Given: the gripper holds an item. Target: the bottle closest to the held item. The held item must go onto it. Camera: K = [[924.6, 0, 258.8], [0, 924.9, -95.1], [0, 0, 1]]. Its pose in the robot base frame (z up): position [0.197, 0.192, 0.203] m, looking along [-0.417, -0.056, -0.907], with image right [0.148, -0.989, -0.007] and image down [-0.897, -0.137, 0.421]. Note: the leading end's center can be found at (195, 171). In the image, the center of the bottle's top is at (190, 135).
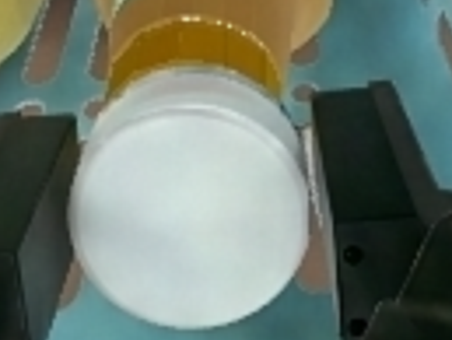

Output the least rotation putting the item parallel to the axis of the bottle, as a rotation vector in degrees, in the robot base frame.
[1, -15, 0]
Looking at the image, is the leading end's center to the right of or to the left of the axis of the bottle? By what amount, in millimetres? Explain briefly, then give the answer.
Leading end at (195, 171), bottle at (190, 135)
Gap along the axis ≈ 7.4 mm
Pushed straight on, it lands at (198, 143)
Its miss has a component of 8.8 px right
Scale that way ≈ 5.55 px/mm
Offset = 8.8 / 5.55 = 1.6 mm
Final answer: 1.6 mm right
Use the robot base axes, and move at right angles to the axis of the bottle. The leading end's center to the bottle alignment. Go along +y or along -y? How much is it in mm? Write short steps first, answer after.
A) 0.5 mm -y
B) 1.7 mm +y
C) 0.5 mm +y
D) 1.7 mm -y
Move right ≈ -1.6 mm, along [0.03, -1.00, 0.00]
Move to the far side ≈ -1.7 mm, along [-1.00, -0.03, 0.00]
y: -1.6 × -1.0 + -1.7 × -0.03 = 1.7 mm
Final answer: B
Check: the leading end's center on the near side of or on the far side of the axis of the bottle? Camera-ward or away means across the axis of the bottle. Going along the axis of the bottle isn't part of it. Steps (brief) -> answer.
Leading end at (195, 171), bottle at (190, 135)
Gap along the axis ≈ 7.4 mm
Pushed straight on, it lands at (198, 143)
Its miss has a component of 7.4 px to the far side
Scale that way ≈ 4.44 px/mm
Offset = 7.4 / 4.44 = 1.7 mm
Final answer: far side
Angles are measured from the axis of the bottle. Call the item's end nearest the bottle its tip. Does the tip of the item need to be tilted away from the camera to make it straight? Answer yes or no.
no
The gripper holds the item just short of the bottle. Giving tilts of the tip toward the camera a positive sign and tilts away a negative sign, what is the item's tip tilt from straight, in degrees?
-15°
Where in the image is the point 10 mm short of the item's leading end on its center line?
(192, 199)
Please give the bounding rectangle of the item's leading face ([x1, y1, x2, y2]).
[83, 64, 307, 273]
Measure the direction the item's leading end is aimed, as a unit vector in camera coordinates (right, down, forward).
[-0.02, -0.17, 0.98]
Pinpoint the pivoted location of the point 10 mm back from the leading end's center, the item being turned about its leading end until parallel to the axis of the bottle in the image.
(191, 213)
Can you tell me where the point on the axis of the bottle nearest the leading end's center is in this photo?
(186, 163)
